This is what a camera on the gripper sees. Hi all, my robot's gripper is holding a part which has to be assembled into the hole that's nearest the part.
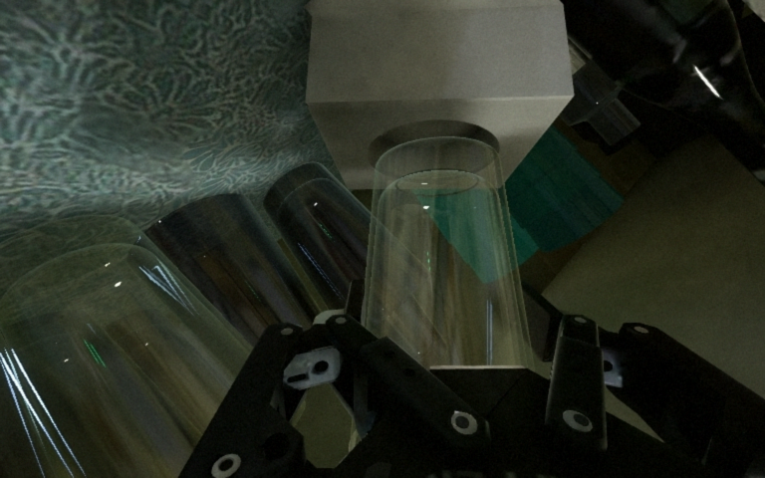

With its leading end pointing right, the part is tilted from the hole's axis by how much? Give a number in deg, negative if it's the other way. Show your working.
Leading end at (435, 161)
50 mm back along its center line: (438, 256)
If it were straight, that would be at (436, 255)
The difference has a component of 1.6 px right
At about 2.04 px/mm, that's 1.6 / 2.04 = 0.8 mm
Its tail end leans asin(0.8 / 50) = 1° that way, so its leading end points left
Answer: -1
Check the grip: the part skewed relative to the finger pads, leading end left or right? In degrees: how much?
left, 1 degree
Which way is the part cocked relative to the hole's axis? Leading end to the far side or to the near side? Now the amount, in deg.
near side, 4 degrees
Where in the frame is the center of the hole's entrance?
(431, 157)
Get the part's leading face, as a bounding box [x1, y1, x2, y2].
[378, 134, 496, 180]
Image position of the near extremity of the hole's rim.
(430, 120)
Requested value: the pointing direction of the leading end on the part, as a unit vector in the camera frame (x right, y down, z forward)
[-0.01, -0.99, 0.15]
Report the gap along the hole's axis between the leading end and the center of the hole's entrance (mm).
2.5 mm
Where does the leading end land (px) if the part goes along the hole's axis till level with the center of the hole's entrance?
(435, 157)
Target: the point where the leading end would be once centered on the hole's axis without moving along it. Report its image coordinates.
(431, 161)
